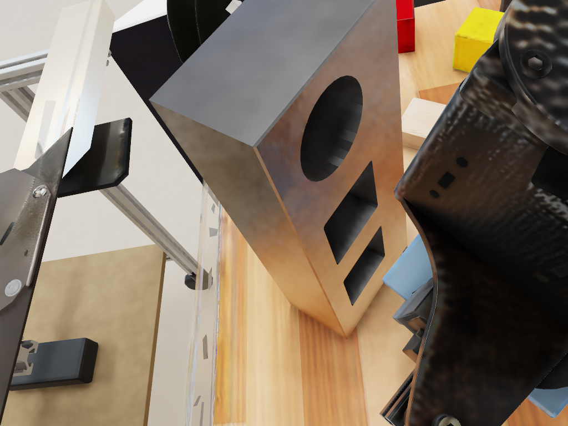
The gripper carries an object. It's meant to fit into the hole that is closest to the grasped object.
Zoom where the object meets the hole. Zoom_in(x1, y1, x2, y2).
zoom_in(290, 150, 510, 370)
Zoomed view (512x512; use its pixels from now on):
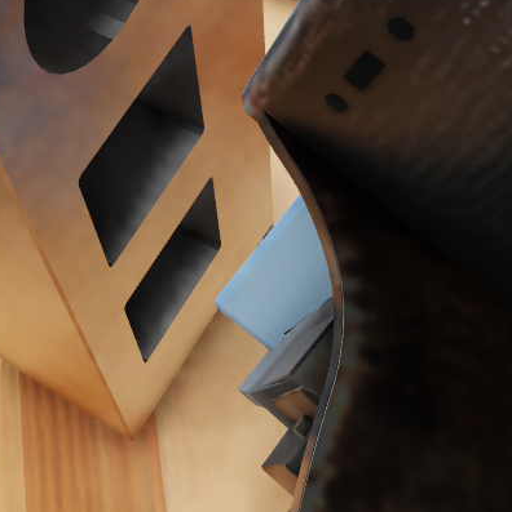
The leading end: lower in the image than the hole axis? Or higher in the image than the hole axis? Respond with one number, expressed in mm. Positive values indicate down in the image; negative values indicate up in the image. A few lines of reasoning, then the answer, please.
Leading end at (278,230), hole at (148,152)
Gap along the axis ≈ 24.1 mm
Pushed straight in, it lands at (142,164)
Its miss has a component of 13.2 px down in the image
Scale that way ≈ 6.19 px/mm
Offset = 13.2 / 6.19 = 2.1 mm
=> 2.1
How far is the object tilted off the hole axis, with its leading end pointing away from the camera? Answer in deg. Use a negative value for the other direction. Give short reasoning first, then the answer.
If it were straight, the object would be seen about 77° from end-on
It's seen about 87° from end-on
Its back end leans 87 - 77 = 10° away from the camera, so its leading end points towards the camera
=> -10
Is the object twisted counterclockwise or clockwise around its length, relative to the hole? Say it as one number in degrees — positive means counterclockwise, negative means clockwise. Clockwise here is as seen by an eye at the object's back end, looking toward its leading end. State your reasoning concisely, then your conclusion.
Across its leading end, its midline runs from (217,304) to (339,154)
Matched to the hole, that would run from (218,300) to (335,162)
So it's rolled about 18° counterclockwise
=> 18
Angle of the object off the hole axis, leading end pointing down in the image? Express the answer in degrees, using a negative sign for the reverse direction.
-12
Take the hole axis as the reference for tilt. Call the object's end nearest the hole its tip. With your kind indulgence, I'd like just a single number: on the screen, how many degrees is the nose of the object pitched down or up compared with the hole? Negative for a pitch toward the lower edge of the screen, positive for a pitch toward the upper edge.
+12°
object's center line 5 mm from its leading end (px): (305,251)
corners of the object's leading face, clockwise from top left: (343,138), (335,168), (223,306), (210,303)
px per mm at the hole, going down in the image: 6.2
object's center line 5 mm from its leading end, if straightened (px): (308,245)
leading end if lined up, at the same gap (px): (284,217)
